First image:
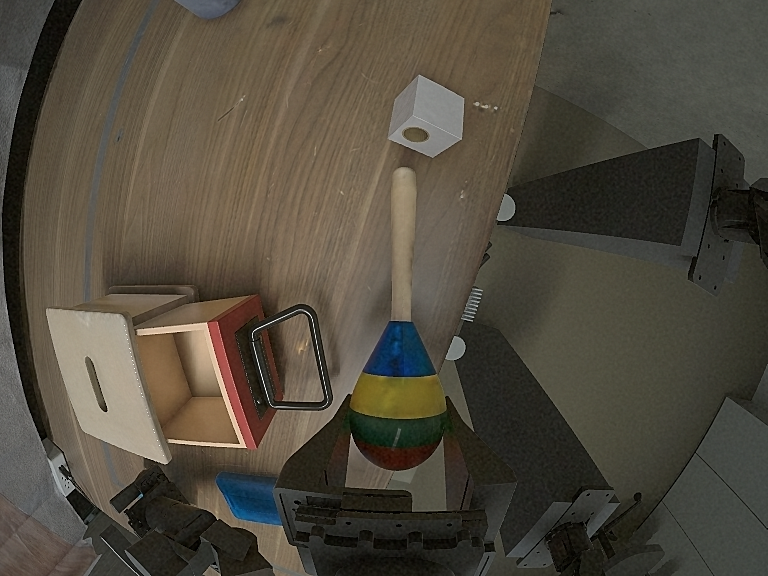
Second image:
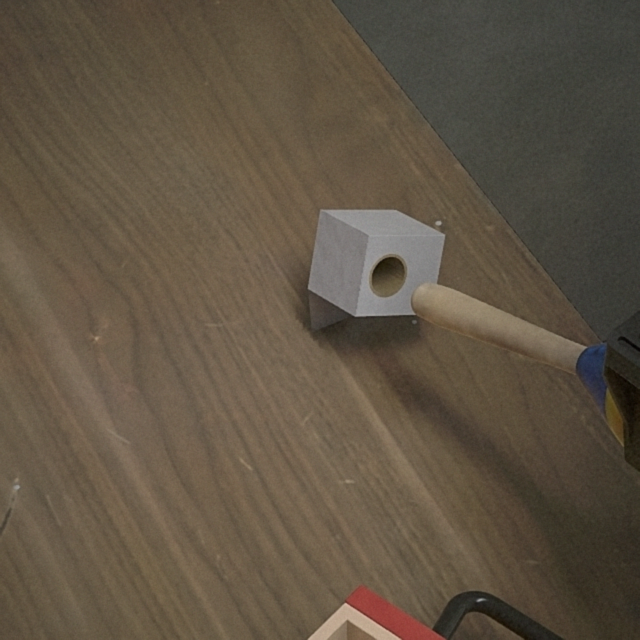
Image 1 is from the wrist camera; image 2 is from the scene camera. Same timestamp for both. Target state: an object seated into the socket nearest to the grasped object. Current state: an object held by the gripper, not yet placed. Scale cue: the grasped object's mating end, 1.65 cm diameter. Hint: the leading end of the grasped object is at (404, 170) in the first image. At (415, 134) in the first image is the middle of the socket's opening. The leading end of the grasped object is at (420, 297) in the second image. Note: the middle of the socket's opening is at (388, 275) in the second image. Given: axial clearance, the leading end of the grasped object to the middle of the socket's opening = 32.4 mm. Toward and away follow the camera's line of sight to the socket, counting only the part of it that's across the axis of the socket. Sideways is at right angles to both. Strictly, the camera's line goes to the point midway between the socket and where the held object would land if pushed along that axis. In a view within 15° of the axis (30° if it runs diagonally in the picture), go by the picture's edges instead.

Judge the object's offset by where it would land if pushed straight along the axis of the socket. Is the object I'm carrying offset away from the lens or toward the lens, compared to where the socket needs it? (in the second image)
It's offset toward the lens.

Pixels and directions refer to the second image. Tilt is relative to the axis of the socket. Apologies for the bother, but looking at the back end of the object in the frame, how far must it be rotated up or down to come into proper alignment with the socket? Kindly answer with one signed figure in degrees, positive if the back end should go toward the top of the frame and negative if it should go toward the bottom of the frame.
-5°

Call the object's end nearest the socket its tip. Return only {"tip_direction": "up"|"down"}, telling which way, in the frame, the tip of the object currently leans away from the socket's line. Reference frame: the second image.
{"tip_direction": "down"}

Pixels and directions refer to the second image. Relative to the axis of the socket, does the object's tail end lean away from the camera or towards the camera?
Away

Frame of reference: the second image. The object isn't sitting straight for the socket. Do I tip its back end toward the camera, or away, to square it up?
Toward
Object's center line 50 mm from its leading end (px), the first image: (403, 241)
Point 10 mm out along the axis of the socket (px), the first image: (414, 146)
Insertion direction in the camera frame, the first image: [0.15, -0.98, 0.13]
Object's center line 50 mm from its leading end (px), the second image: (501, 329)
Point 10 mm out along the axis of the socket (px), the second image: (400, 282)
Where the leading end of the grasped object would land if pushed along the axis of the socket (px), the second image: (379, 274)
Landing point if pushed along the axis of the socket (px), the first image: (410, 131)
